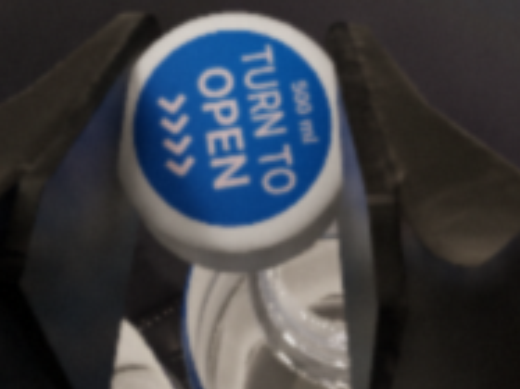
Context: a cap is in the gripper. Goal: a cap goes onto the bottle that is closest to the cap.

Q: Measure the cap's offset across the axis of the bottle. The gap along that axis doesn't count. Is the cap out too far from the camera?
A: Yes
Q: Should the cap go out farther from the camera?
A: No
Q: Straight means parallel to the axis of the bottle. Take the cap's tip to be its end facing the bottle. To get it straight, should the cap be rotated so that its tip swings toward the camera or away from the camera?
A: Toward the camera
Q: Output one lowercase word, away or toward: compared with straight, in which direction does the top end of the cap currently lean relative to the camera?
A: toward
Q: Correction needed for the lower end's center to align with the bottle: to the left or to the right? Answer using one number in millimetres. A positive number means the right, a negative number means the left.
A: 13
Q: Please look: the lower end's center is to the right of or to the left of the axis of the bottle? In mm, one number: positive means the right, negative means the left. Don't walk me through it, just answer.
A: -13
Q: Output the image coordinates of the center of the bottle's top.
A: (349, 242)
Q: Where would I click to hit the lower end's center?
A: (239, 154)
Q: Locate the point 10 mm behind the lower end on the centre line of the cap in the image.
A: (235, 136)
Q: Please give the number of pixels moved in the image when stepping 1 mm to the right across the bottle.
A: 7.1
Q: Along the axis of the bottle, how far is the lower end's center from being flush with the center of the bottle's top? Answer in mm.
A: Hard to tell from nearly end-on: probably 7 to 23 mm. A look from the side would help.
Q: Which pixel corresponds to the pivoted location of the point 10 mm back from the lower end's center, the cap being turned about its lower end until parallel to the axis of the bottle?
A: (232, 128)
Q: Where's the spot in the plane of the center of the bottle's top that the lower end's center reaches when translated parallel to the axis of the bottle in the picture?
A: (246, 180)
